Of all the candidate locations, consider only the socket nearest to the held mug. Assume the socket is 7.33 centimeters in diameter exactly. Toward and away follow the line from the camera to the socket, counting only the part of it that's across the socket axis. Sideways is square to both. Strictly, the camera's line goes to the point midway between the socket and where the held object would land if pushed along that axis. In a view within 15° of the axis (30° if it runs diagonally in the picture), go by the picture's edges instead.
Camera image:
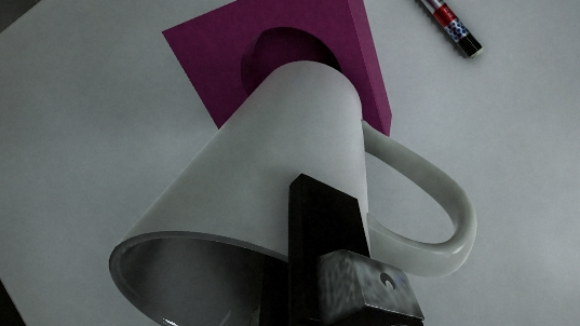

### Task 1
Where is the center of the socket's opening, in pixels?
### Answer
x=290, y=82
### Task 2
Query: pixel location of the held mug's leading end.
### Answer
x=309, y=110
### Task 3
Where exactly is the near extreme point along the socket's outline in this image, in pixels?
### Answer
x=318, y=38
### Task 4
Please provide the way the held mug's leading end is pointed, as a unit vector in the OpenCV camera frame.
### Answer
[0.17, -0.57, 0.80]
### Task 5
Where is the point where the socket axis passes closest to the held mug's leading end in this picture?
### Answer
x=286, y=87
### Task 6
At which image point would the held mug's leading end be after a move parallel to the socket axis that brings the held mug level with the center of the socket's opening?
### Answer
x=311, y=105
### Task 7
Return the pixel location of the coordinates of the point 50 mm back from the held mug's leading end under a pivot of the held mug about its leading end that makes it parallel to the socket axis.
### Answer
x=282, y=155
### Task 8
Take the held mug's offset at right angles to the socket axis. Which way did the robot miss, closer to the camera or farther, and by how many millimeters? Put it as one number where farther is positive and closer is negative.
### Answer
+4.9 mm
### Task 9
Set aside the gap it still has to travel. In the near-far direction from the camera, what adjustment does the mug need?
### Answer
Move it nearer the camera.
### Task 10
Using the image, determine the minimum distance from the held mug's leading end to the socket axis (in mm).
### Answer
21.2 mm
